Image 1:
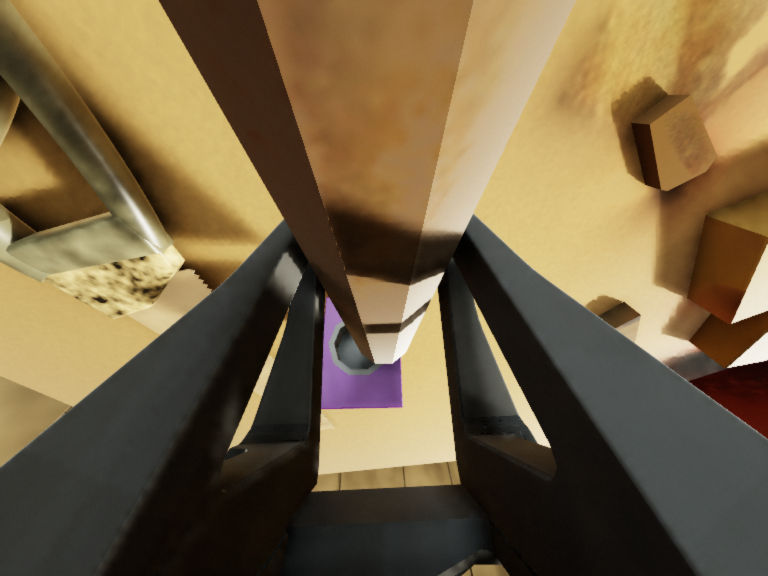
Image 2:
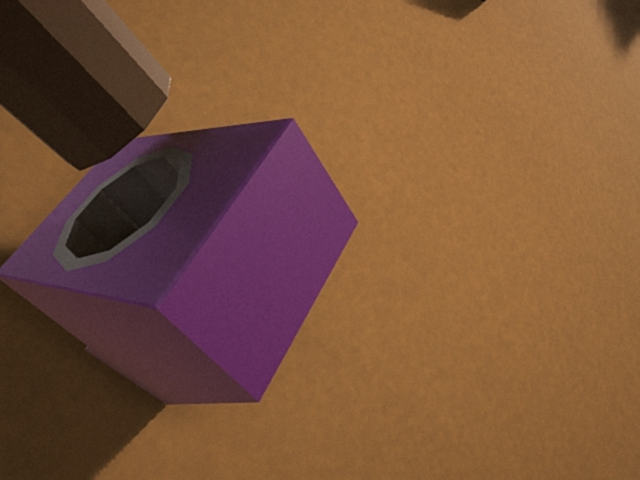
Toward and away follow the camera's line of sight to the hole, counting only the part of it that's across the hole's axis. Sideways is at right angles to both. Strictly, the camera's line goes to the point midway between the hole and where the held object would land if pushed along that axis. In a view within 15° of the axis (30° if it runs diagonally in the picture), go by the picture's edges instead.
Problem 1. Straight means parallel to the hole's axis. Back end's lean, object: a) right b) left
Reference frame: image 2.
b
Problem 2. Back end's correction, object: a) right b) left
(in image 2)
a
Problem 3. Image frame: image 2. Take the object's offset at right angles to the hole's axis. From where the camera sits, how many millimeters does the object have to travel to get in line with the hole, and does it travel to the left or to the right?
14.2 mm, to the left
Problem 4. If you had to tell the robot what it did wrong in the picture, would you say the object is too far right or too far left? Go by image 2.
I'd say it's too far right.
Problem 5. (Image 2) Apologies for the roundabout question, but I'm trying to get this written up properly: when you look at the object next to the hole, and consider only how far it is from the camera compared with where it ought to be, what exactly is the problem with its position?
It's too far from the camera
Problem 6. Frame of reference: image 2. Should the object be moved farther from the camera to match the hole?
No
